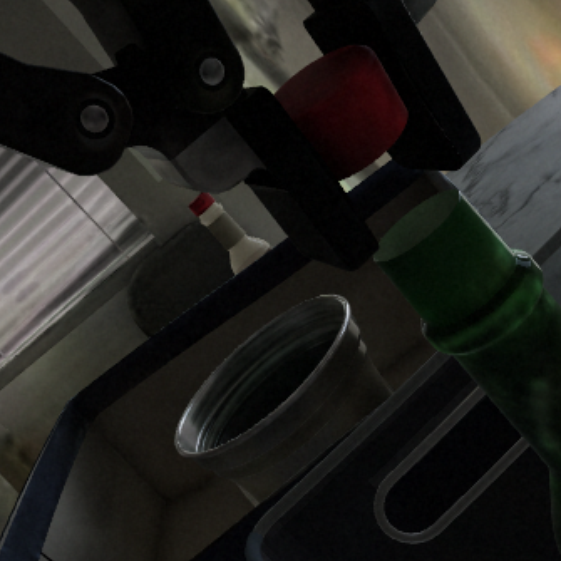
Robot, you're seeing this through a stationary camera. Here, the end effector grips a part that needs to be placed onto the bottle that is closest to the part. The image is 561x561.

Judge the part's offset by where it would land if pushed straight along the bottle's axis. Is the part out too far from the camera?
No

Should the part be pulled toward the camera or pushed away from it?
pushed

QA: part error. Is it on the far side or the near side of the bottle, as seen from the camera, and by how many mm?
Near side, 2.2 mm

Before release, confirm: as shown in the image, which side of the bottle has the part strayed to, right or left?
Right

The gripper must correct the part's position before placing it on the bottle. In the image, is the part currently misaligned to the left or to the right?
To the right

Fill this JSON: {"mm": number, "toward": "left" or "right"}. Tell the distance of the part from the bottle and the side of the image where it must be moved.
{"mm": 0.7, "toward": "left"}

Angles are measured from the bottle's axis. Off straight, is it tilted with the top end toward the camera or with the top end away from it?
Top toward

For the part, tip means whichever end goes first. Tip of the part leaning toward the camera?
No

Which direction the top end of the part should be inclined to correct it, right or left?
It should be inclined to the left.
